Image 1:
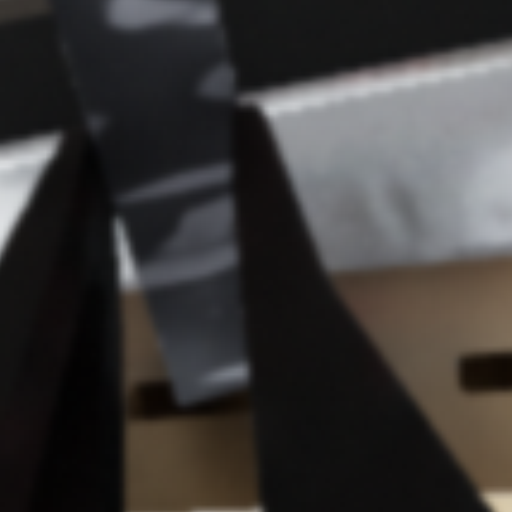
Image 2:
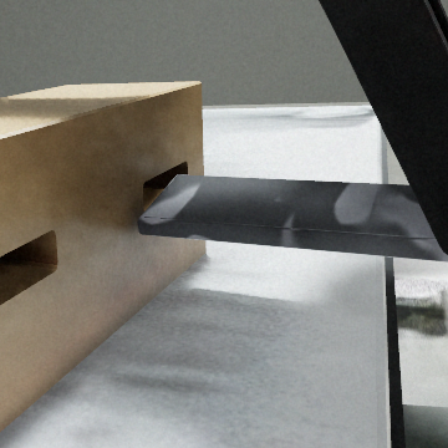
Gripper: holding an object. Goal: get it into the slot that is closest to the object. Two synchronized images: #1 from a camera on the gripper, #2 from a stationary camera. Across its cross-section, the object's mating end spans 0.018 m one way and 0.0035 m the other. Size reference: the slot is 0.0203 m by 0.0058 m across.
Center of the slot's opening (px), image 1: (196, 396)
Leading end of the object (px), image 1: (236, 380)
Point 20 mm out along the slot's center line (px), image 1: (174, 318)
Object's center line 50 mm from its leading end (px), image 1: (176, 159)
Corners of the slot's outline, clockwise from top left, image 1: (129, 383), (265, 372), (267, 410), (127, 421)
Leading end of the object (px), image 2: (158, 202)
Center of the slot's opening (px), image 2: (167, 186)
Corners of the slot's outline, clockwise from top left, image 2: (142, 183), (187, 160), (188, 189), (144, 216)
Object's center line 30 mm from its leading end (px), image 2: (344, 215)
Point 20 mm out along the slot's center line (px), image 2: (280, 193)
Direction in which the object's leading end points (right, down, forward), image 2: [-0.86, -0.05, 0.51]
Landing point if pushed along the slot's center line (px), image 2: (154, 202)
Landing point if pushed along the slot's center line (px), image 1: (237, 383)
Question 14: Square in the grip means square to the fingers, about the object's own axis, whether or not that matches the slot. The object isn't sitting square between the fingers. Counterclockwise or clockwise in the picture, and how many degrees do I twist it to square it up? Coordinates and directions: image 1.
Clockwise, 10.7°
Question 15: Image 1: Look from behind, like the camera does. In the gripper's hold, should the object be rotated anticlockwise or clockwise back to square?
It should be rotated clockwise by 10.7 degrees.
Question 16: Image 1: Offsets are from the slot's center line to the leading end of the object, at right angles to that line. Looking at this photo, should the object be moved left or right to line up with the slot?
It should be moved left.
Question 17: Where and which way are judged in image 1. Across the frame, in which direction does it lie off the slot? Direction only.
right
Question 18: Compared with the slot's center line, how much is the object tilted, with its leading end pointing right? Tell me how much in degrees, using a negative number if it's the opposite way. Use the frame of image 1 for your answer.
+0.8
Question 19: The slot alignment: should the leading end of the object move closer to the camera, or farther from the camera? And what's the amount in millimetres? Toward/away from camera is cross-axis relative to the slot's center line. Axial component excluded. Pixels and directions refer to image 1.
Closer, 0.1 mm
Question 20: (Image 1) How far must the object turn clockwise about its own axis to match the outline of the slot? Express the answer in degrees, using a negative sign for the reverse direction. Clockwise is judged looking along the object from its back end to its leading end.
+11.5
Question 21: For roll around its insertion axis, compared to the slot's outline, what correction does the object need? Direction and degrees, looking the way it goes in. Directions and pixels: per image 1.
Clockwise 11.5°
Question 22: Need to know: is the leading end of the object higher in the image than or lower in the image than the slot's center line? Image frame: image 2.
Lower
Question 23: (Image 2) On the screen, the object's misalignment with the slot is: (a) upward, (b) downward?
(b) downward
